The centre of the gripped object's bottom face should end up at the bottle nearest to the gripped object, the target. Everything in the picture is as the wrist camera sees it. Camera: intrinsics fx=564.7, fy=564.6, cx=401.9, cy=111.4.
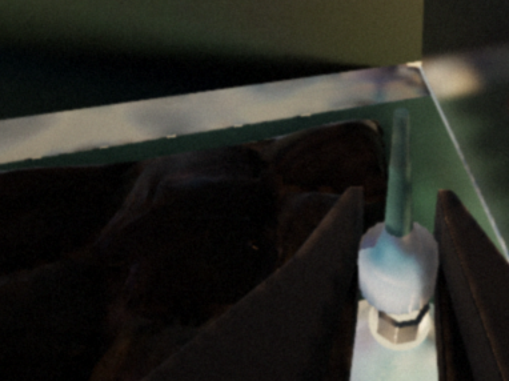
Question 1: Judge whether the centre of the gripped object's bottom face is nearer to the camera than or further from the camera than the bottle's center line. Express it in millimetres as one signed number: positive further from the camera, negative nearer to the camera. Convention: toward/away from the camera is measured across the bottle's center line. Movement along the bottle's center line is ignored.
-2
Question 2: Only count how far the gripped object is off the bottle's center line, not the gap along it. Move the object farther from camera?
Yes
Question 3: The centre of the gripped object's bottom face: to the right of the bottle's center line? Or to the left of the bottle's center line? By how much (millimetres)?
2 mm left
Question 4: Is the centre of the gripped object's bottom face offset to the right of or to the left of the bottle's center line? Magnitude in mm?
2 mm left
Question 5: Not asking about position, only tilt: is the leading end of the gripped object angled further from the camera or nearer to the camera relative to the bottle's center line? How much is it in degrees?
1° further
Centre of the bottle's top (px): (402, 301)
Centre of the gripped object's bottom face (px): (397, 278)
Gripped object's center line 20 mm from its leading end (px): (398, 220)
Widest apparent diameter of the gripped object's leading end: 80 px
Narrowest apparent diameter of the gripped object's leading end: 72 px
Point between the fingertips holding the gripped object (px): (399, 210)
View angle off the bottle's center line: 29°
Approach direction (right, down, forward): [-0.08, 0.73, 0.67]
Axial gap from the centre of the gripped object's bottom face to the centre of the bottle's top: 12 mm
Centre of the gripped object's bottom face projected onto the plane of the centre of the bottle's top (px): (393, 308)
